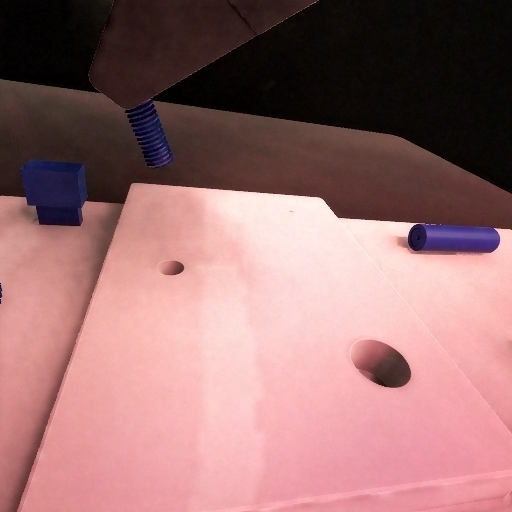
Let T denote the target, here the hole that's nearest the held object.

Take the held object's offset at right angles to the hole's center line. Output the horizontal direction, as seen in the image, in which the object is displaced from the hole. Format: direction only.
left
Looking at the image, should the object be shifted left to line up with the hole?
No
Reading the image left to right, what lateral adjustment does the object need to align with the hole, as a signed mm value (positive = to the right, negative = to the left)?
+3.5 mm
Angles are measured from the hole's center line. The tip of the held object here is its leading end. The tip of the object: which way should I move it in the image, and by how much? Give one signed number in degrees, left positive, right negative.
22°
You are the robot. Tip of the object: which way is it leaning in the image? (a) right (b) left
a
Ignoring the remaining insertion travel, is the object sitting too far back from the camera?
Yes.
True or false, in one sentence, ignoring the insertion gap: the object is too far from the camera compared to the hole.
True, it is too far from the camera.
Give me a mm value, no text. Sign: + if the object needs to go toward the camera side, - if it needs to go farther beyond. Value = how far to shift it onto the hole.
5.4
